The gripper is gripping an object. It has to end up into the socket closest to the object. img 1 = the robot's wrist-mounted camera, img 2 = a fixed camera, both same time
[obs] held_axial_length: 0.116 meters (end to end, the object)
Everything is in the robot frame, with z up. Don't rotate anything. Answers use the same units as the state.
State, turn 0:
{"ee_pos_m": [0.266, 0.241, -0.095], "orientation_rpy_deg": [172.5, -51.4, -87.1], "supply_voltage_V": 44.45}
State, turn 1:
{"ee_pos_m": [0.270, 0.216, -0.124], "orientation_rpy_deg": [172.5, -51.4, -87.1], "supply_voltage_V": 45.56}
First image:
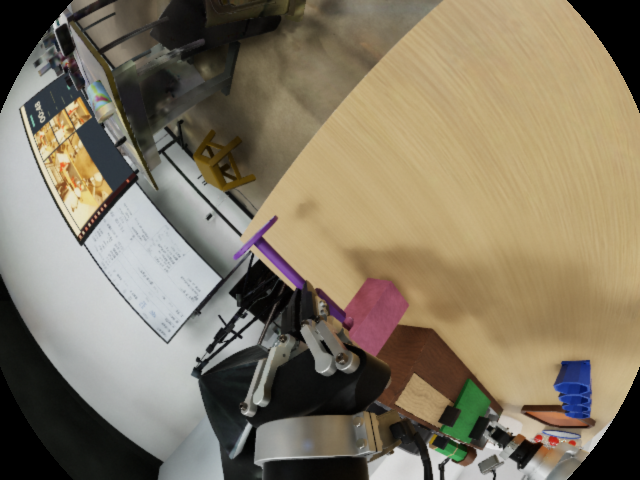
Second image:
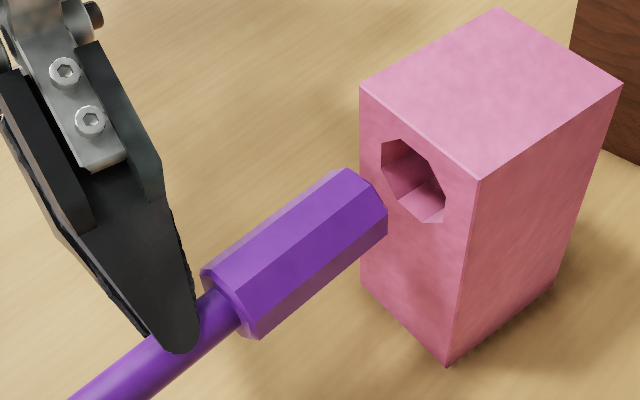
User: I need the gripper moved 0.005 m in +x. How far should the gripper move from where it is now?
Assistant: [0.005, 0.000, 0.000]
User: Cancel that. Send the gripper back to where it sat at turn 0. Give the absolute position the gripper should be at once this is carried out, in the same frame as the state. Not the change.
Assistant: [0.266, 0.241, -0.095]
